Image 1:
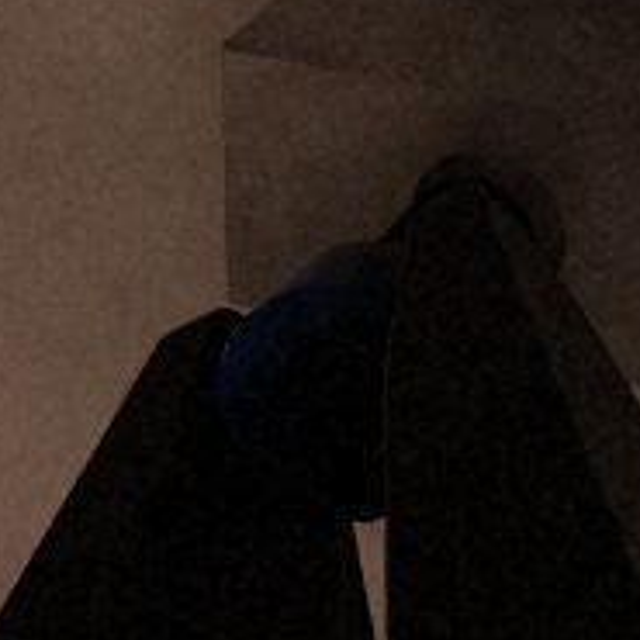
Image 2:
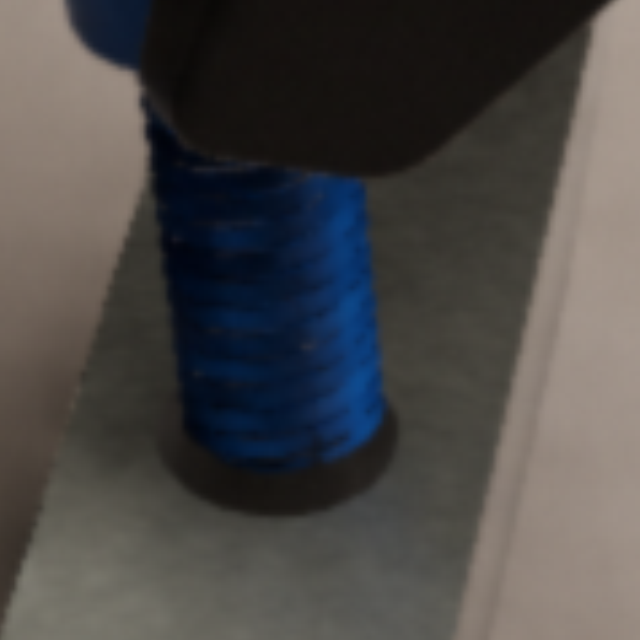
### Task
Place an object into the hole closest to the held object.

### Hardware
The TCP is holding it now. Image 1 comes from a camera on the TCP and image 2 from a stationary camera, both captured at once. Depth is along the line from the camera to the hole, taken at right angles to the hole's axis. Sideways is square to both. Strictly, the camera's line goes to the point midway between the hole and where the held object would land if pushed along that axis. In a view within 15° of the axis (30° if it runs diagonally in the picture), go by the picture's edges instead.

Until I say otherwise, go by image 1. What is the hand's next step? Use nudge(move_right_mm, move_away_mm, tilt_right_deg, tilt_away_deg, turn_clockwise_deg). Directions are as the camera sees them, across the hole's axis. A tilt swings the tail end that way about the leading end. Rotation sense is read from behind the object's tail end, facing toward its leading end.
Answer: nudge(0.3, -0.6, 0, 12, 0)
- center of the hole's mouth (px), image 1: (487, 227)
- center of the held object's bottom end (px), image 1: (470, 240)
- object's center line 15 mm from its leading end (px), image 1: (402, 321)
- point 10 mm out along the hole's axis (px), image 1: (425, 303)
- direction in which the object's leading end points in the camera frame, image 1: [0.19, -0.19, 0.96]
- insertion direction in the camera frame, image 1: [0.31, -0.35, 0.89]
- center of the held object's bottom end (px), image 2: (284, 417)
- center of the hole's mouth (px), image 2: (276, 431)
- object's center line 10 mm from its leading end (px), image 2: (260, 216)
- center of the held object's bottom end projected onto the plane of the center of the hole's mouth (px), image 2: (281, 441)
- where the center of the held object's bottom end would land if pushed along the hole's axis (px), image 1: (478, 230)
